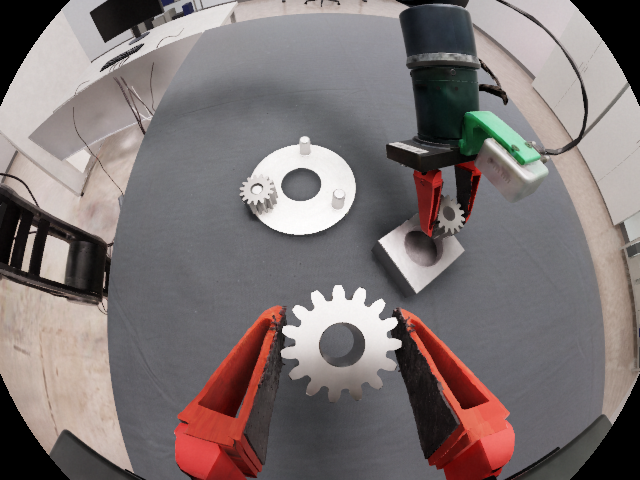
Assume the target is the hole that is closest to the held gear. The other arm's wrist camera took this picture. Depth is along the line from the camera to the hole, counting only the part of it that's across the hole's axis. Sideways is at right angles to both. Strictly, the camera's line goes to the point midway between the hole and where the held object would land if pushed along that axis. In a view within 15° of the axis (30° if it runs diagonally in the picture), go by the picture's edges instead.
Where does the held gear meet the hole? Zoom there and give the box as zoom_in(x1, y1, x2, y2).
zoom_in(370, 170, 500, 300)
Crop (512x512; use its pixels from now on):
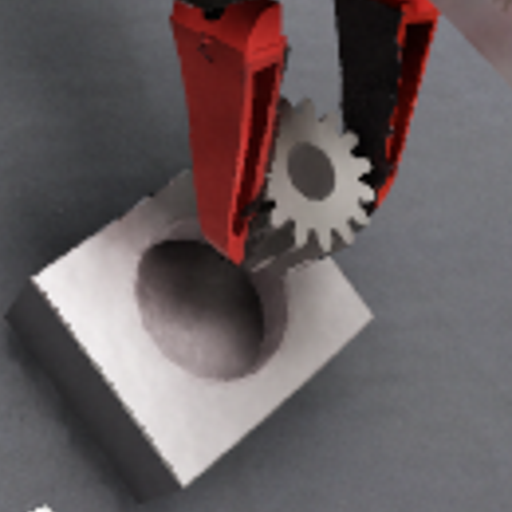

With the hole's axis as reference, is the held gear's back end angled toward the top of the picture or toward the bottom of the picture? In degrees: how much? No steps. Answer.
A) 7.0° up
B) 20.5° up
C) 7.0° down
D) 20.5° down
C

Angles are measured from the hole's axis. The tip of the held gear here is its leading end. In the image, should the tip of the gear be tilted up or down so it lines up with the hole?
down

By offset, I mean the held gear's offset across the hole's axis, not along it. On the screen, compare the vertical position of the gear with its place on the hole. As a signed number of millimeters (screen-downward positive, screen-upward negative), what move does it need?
+10 mm

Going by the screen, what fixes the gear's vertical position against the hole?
Bring it lower

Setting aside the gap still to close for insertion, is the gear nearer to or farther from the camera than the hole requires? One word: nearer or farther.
farther

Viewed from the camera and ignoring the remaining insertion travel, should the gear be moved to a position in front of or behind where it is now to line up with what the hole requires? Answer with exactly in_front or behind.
in_front

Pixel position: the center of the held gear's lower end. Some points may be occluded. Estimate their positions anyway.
[263, 202]

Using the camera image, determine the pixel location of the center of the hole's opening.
[214, 297]

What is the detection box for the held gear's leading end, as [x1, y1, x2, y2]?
[197, 132, 324, 276]

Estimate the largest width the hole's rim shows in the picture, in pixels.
170

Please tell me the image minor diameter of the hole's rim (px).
144

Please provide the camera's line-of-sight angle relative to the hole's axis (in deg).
31.3

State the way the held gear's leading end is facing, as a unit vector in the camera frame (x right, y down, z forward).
[-0.07, 0.25, 0.97]

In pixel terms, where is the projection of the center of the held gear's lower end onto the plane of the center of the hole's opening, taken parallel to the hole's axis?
[248, 217]

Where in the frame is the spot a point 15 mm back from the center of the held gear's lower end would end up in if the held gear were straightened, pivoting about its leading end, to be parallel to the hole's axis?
[287, 179]

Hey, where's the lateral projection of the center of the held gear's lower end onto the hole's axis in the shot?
[229, 284]
